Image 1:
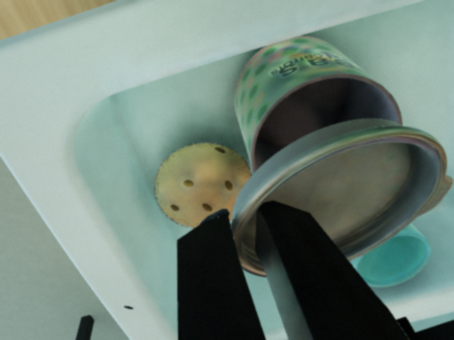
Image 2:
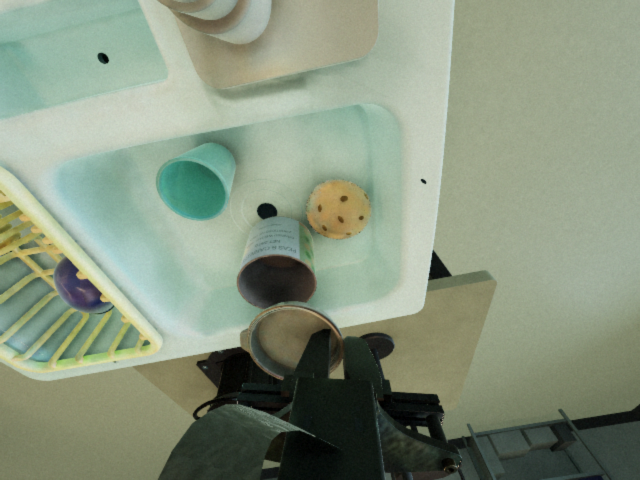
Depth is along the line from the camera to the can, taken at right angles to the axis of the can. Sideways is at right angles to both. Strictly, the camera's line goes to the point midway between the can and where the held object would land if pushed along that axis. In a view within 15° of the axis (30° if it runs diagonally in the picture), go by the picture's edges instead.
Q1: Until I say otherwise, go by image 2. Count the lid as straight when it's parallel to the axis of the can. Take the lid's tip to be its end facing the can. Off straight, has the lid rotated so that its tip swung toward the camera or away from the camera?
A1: Away from the camera

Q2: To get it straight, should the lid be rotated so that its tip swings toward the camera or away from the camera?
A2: Toward the camera

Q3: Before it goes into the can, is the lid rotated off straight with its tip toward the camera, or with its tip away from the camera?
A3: It's rotated with its tip away from the camera.

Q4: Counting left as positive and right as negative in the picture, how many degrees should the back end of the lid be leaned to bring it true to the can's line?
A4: -11°

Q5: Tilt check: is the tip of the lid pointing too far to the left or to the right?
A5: right

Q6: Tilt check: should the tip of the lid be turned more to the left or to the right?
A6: left

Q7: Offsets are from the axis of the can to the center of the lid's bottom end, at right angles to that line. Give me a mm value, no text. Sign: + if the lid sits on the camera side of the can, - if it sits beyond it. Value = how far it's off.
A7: -7.9

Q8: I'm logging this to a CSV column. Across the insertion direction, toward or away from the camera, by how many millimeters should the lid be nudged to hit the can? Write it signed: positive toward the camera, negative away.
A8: 7.9

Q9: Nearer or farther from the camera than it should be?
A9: farther

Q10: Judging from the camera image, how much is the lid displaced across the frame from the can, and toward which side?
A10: 15.5 mm toward the right

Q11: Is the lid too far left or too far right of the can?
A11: right
